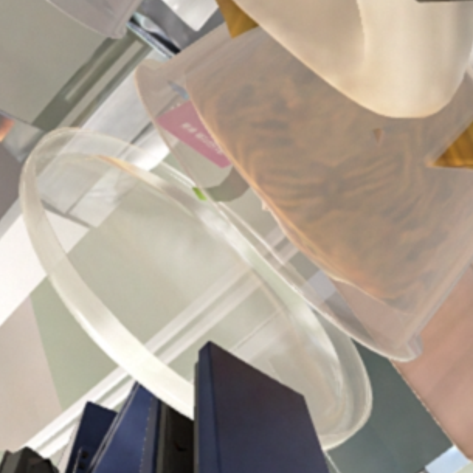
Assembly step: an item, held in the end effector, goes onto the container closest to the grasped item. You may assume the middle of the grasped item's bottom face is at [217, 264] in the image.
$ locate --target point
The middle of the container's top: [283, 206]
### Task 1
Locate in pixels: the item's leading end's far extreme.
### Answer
[255, 230]
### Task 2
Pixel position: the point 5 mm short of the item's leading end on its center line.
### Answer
[207, 276]
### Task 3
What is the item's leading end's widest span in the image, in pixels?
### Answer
431 px
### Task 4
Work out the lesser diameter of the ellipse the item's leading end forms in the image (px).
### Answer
162 px
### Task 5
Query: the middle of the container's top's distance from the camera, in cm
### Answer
16.4 cm
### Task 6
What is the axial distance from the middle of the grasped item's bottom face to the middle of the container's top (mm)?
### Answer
26 mm
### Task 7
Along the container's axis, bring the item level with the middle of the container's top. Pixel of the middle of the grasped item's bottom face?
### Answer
[277, 209]
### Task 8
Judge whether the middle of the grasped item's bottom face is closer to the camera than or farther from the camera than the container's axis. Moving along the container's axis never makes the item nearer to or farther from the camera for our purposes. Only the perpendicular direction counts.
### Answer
Closer
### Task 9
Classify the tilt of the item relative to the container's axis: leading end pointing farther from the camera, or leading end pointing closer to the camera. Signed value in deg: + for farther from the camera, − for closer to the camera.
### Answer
0
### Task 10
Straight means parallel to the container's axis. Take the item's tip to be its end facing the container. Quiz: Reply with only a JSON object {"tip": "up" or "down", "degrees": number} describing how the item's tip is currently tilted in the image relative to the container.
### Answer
{"tip": "up", "degrees": 5}
